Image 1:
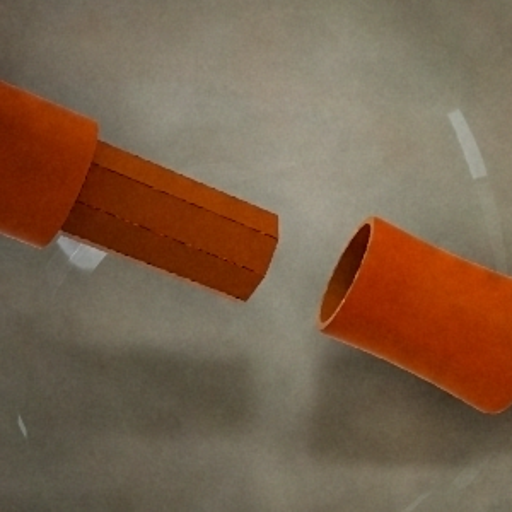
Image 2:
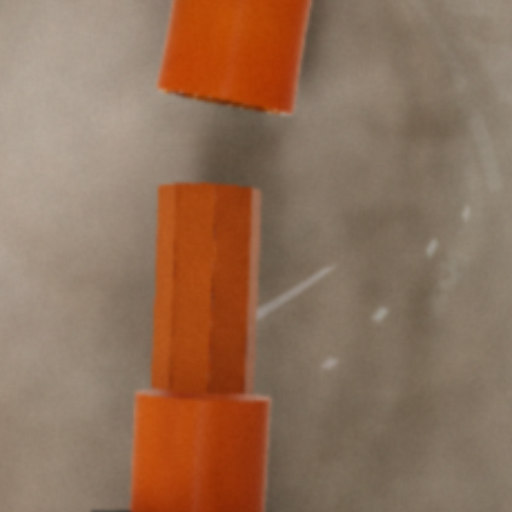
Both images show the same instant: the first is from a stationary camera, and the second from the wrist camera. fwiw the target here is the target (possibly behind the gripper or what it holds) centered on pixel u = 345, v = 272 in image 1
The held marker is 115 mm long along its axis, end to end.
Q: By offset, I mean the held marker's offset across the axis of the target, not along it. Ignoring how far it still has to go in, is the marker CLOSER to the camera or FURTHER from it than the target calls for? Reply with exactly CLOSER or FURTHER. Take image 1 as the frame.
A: FURTHER
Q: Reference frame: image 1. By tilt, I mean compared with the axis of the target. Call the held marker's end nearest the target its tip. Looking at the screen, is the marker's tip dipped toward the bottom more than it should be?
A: No
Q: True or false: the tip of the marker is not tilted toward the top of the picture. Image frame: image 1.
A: False
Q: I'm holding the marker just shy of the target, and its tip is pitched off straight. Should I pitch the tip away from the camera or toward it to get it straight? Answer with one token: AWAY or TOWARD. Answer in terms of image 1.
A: TOWARD
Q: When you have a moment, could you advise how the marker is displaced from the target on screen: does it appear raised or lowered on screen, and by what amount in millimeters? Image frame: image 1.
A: Lowered, 3.3 mm
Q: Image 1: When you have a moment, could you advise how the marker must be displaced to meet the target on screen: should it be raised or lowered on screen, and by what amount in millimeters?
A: Raised, 3.3 mm
